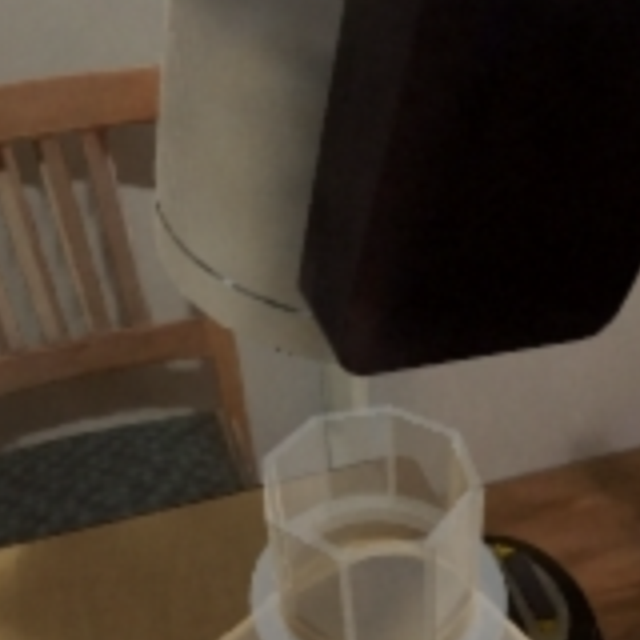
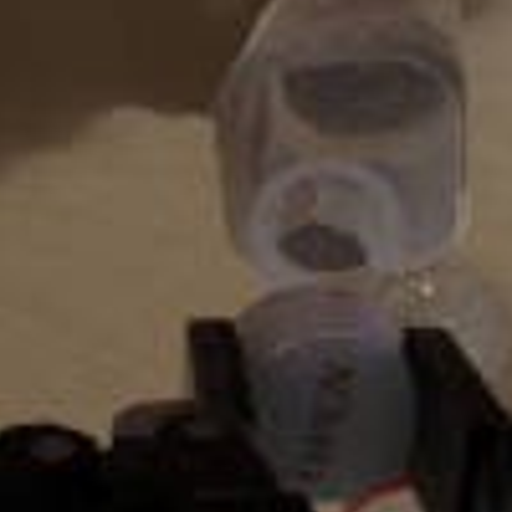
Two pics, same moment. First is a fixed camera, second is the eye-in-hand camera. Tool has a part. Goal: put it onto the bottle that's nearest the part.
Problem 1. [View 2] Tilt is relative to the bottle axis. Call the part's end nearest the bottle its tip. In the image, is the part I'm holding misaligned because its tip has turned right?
No
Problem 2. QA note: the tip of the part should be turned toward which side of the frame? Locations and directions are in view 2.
Right
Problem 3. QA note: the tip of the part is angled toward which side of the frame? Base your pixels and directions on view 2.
Left
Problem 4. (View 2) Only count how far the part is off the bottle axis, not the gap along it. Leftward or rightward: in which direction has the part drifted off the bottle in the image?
Rightward
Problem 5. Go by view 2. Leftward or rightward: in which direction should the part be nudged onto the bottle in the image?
Leftward
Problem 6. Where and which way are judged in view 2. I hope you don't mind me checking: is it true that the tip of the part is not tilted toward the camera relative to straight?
Yes
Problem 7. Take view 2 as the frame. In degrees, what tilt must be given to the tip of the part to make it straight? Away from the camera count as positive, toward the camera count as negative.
-11°
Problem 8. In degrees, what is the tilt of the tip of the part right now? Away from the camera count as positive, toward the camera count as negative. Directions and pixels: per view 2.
+11°
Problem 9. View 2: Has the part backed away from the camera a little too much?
Yes
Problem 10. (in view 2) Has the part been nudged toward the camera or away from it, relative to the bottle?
Away from it
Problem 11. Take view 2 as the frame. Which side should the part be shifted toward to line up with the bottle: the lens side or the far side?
the lens side
